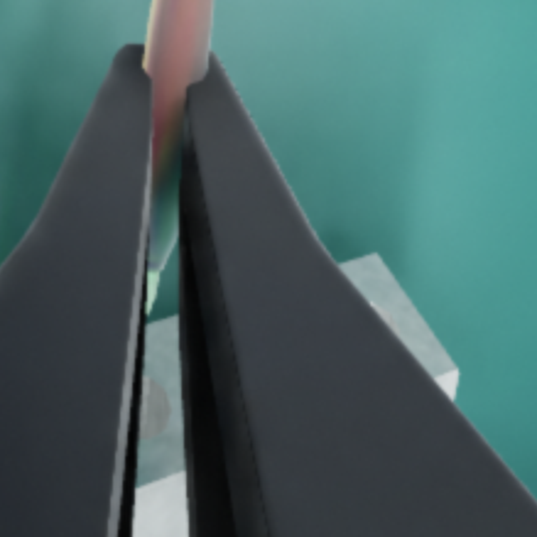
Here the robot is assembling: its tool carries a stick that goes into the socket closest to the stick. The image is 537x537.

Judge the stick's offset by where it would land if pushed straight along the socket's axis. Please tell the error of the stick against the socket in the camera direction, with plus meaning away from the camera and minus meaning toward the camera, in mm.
+3 mm
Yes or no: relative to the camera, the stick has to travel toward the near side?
Yes
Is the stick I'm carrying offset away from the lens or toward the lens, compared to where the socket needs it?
It's offset away from the lens.
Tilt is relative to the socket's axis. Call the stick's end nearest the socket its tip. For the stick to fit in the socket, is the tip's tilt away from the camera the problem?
Yes
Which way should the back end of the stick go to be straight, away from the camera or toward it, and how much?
Away from the camera, 16 degrees.
